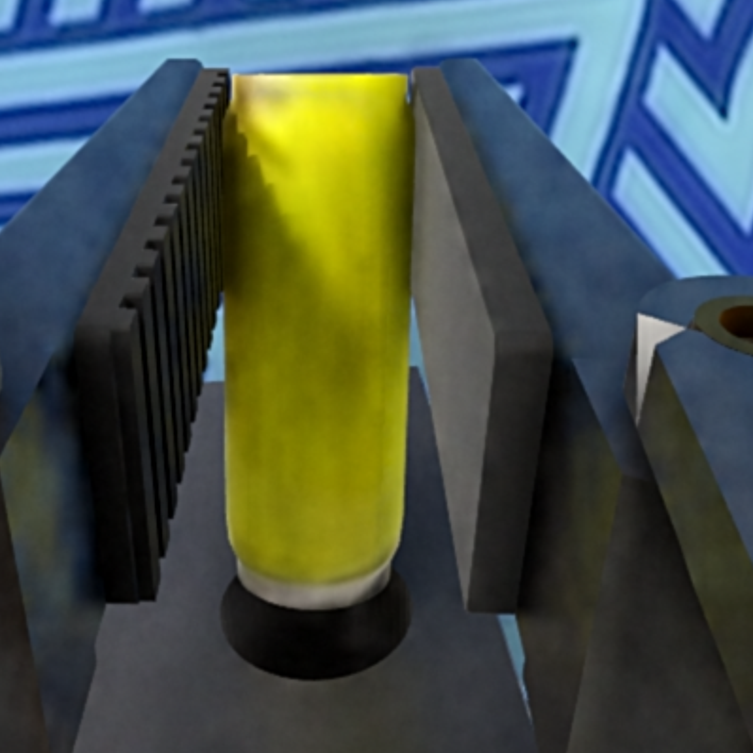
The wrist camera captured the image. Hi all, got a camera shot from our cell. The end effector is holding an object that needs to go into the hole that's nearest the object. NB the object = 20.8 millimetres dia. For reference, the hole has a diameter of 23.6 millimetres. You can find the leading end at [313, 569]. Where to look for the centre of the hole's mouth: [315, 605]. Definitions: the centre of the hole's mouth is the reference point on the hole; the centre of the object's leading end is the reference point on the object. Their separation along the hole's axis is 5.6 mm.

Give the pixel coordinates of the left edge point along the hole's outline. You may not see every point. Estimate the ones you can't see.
[219, 611]
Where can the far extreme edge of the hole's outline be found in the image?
[311, 542]
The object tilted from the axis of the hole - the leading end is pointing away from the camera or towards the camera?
Towards
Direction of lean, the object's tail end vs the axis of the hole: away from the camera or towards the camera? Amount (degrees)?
Away, 13 deg
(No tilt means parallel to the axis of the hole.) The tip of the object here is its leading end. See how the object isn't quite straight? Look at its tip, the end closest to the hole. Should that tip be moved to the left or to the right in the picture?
Right
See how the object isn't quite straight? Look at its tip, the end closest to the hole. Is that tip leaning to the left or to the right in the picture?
Left
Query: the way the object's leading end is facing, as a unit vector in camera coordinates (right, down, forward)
[0.00, 0.96, 0.27]
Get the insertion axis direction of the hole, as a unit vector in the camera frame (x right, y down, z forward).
[0.07, 0.88, 0.48]
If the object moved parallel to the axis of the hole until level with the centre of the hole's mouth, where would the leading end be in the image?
[315, 604]
